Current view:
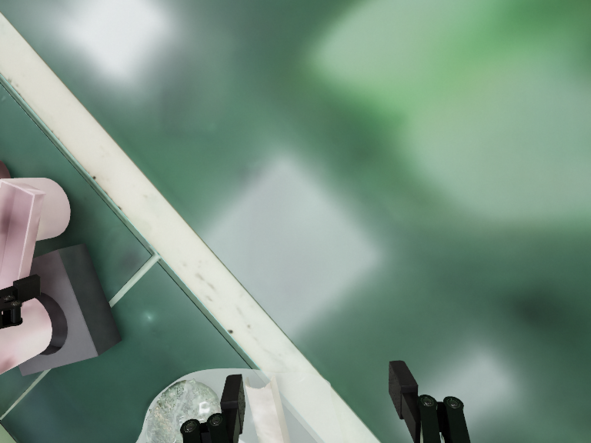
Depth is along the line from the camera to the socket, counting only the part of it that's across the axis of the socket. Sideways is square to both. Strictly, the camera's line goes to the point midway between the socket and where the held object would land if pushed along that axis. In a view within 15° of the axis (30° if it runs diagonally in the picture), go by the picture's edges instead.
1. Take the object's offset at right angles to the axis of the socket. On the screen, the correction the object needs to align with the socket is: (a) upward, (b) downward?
(b) downward
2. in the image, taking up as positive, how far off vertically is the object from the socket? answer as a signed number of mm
+4.5 mm
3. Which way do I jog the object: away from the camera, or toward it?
toward
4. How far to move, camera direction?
4.1 mm toward the camera.
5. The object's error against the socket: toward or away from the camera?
Away
